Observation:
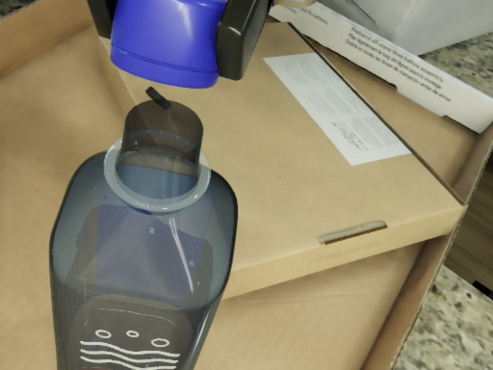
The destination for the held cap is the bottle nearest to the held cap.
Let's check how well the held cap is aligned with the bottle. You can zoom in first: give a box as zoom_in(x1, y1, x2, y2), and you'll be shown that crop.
zoom_in(40, 0, 270, 230)
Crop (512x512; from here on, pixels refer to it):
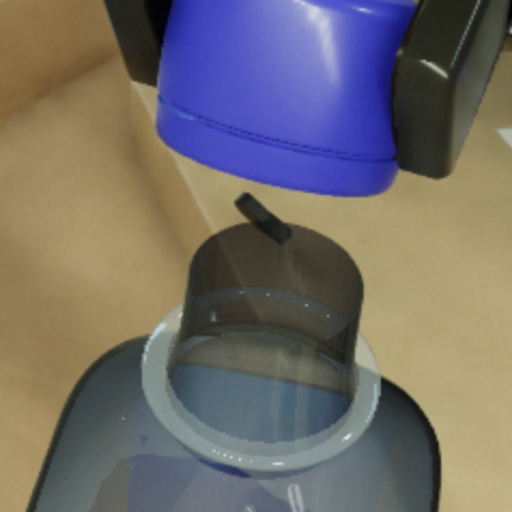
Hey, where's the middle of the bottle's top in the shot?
[277, 280]
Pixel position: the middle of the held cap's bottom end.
[275, 160]
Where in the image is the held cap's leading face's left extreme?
[154, 131]
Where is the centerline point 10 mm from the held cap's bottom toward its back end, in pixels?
[292, 78]
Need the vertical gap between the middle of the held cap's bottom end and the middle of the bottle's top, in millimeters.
16
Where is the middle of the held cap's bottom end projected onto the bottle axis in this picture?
[292, 186]
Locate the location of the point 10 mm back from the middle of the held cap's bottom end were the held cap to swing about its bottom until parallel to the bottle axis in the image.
[285, 93]
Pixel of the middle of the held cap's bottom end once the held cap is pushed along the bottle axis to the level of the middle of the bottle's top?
[262, 254]
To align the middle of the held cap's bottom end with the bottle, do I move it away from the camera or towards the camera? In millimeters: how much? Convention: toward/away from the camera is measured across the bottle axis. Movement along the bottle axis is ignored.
4 mm towards
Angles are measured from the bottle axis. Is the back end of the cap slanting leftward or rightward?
It slants rightward.
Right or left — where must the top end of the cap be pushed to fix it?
It must be pushed to the left.
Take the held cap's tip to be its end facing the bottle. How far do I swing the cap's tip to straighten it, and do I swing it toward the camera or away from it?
28°, away from the camera
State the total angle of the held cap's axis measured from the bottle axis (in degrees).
28
